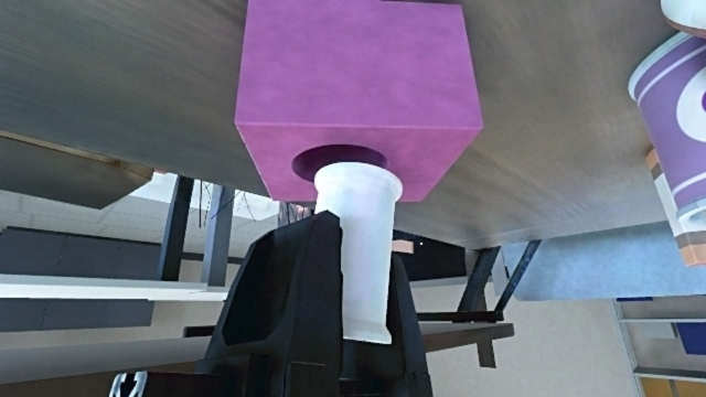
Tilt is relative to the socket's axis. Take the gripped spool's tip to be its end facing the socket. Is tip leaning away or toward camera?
away
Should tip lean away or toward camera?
toward
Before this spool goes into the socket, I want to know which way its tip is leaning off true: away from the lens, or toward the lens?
Away from the lens
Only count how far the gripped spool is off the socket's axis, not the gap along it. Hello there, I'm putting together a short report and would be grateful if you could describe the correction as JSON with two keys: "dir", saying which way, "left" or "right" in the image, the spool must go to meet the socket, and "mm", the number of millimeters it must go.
{"dir": "left", "mm": 6.0}
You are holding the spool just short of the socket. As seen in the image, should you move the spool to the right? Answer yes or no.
No
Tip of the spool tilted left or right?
Right
